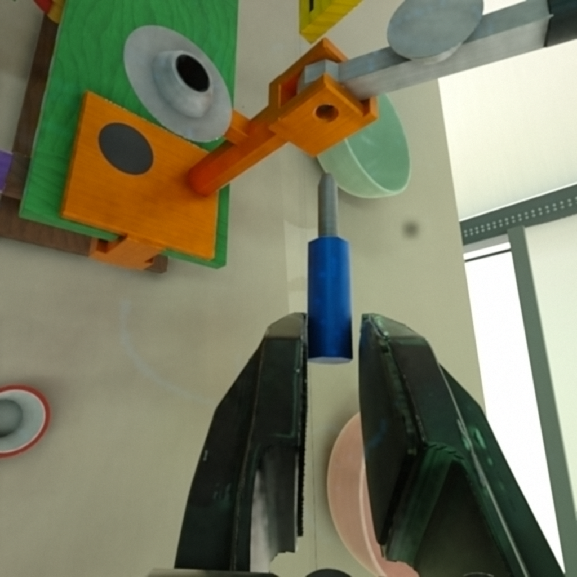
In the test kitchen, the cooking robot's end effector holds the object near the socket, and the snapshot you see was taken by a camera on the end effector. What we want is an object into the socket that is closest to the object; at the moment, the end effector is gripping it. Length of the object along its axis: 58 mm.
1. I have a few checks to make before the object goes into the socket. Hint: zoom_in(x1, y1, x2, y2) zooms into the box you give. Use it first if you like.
zoom_in(190, 40, 420, 270)
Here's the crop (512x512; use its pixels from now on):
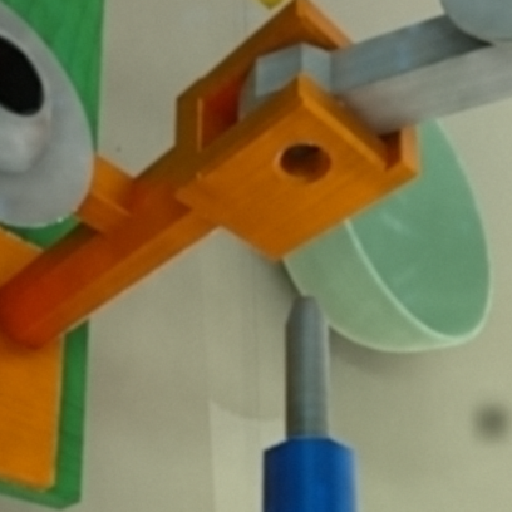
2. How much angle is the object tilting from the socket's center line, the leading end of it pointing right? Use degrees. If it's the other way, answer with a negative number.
0
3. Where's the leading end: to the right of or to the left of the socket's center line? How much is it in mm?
Right, 0.2 mm
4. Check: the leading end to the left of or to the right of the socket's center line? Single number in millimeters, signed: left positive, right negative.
-0.2
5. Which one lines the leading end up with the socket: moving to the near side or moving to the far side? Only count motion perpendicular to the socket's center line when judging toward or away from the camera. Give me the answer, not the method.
Near side
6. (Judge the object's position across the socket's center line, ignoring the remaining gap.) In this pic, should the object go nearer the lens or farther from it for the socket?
Nearer
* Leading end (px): (305, 302)
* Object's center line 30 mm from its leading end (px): (308, 496)
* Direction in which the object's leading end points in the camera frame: [0.02, -0.94, 0.33]
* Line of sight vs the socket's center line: 50°
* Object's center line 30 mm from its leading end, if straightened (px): (309, 501)
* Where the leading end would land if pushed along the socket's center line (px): (303, 189)
